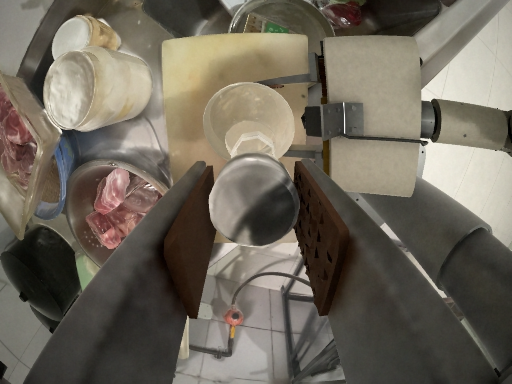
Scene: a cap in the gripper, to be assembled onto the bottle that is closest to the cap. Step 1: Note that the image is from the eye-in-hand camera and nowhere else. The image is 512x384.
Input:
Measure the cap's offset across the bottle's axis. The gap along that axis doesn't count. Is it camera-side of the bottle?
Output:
No.
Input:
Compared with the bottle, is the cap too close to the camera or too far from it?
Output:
Too far
